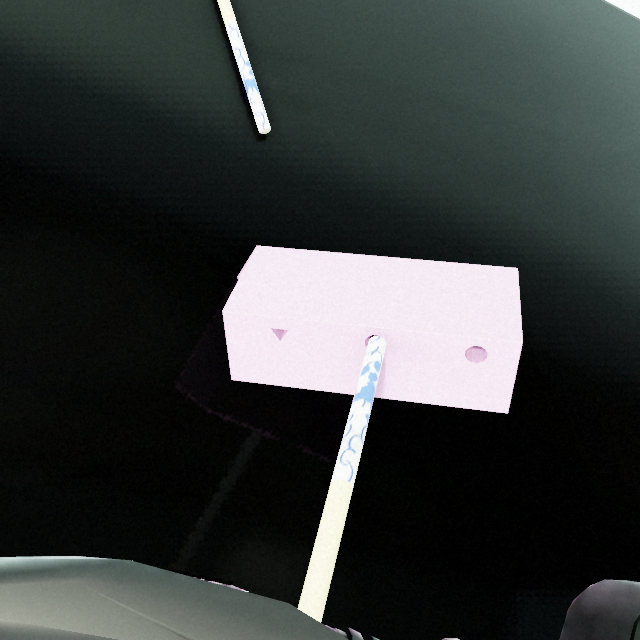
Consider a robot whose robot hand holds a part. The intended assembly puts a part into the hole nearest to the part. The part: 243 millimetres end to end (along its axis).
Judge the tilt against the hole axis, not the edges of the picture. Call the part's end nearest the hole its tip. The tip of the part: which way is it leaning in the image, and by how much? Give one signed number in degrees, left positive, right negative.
-2°
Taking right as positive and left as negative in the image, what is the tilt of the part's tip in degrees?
2°
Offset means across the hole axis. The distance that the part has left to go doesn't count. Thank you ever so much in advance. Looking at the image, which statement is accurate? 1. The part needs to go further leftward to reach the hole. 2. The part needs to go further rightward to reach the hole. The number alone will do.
1
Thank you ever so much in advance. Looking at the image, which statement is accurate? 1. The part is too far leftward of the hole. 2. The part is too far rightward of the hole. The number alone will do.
2
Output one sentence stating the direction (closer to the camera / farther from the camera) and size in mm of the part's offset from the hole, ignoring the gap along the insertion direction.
The part is 2.2 mm closer to the camera.
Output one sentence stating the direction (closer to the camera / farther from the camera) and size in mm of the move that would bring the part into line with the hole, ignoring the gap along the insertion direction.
Move it 2.2 mm farther from the camera.
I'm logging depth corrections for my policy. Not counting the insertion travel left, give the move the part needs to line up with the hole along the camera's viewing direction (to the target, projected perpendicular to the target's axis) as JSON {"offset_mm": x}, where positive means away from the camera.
{"offset_mm": 2.2}
